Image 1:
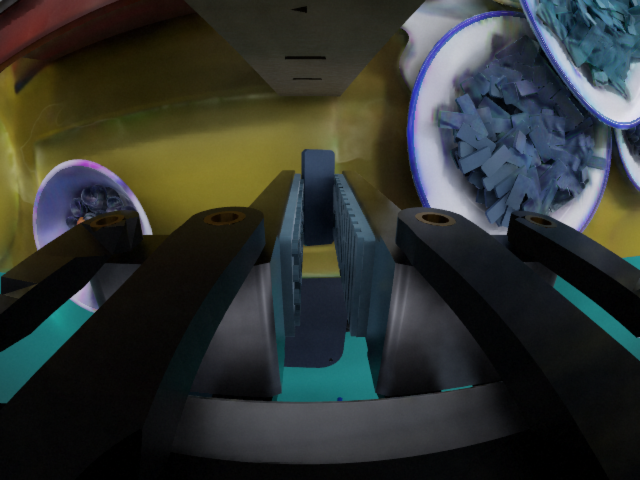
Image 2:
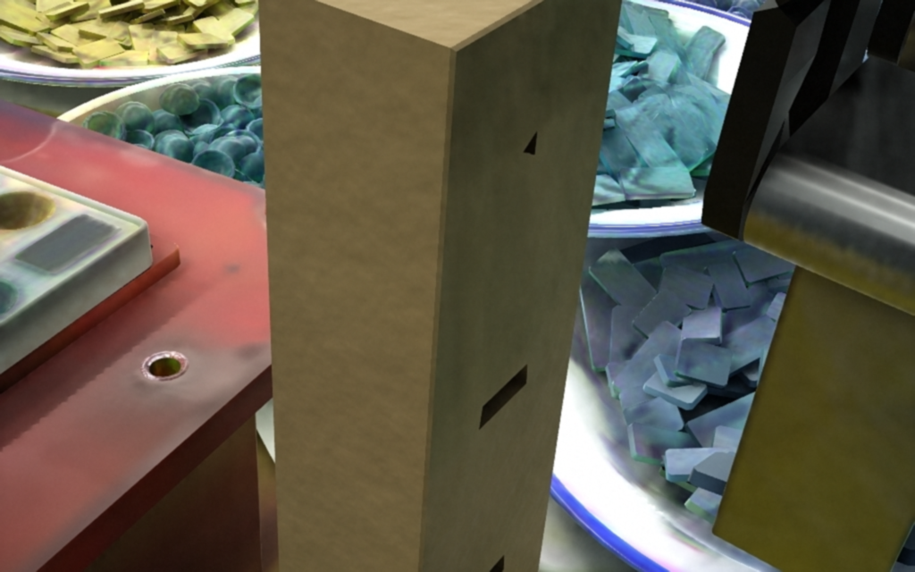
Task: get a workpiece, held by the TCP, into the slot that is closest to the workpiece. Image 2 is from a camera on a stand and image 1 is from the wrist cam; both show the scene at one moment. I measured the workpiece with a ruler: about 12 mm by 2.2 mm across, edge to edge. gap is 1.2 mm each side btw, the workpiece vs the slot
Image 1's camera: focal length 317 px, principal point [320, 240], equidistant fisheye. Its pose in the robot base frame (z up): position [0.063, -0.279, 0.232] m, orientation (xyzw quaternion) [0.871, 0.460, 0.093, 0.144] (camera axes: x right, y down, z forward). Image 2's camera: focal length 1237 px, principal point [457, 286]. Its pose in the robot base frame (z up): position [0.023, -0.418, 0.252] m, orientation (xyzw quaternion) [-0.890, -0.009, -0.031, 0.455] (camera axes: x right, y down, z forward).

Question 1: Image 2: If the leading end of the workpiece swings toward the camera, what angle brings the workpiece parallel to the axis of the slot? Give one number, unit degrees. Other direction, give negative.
5
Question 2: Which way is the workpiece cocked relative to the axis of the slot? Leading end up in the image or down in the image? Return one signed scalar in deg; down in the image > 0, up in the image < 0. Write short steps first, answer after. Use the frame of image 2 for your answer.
Leading end at [700, 465]
30 mm back along its center line: [896, 536]
If it were straight, that would be at [891, 555]
The difference has a component of 19.6 px up in the image
At about 7.02 px/mm, that's 19.6 / 7.02 = 2.8 mm
Its back end leans asin(2.8 / 30) = 5° that way, so its leading end points down in the image
Final answer: 5
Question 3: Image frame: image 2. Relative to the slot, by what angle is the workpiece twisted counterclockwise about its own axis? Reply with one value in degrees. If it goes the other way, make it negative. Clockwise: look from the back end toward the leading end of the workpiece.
-21
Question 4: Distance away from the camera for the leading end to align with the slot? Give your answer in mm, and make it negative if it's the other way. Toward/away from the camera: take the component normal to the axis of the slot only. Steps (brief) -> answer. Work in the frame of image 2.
Image 2: leading end at [700, 465], slot at [504, 395]
Image 1: leading end at [318, 149], slot at [305, 57]
Let g be the gap along the axis, d the offset away from image 2's camera, and s the offset downward in image 2
s ≈ -3.5 mm
In image 2 it looks 31.8 mm out along the axis: 0.93 g + 0.36 d = 31.8
In image 1 it looks 5.0 mm across the axis (right is positive): 0.74 d - 0.68 s = 5.0
Solving: g = 32.8 mm, d = 3.5 mm
Final answer: -3.5
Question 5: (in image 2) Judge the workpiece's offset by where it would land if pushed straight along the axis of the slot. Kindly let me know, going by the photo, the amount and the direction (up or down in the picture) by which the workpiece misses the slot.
Up, 3.5 mm
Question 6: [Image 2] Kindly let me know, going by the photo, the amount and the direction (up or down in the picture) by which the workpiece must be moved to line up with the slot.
Down, 3.5 mm
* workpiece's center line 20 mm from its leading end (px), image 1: [318, 205]
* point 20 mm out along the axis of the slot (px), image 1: [304, 113]
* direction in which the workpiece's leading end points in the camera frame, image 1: [0.00, -0.98, -0.22]
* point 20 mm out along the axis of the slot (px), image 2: [612, 448]
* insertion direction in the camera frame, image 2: [-0.83, -0.37, 0.42]
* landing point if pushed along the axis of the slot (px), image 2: [520, 379]
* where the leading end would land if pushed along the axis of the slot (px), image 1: [320, 57]
